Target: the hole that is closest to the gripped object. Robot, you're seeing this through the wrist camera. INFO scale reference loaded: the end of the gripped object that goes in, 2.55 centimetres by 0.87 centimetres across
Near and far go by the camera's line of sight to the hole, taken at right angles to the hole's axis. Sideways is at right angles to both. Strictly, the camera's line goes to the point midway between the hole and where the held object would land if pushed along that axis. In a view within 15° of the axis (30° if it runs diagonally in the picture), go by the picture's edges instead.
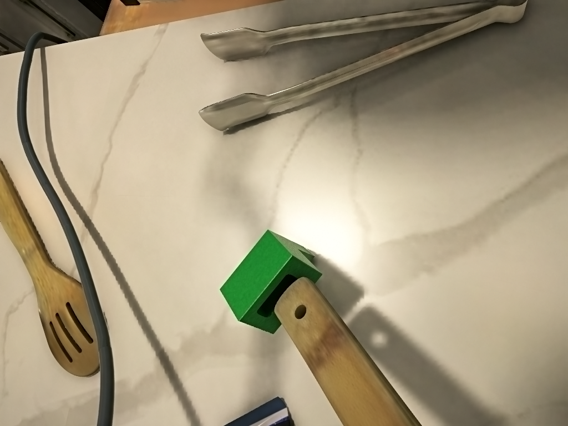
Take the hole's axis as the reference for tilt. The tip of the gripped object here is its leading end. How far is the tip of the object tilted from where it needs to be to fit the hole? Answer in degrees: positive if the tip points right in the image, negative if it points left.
+4°

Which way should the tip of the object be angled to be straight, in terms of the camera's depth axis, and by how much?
Toward the camera, 5°

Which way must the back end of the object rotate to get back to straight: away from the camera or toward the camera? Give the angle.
Away from the camera, 5°

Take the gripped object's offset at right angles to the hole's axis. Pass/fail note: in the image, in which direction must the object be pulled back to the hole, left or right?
Left

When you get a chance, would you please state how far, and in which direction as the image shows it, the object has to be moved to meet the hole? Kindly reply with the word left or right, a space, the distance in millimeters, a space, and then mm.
left 6.2 mm
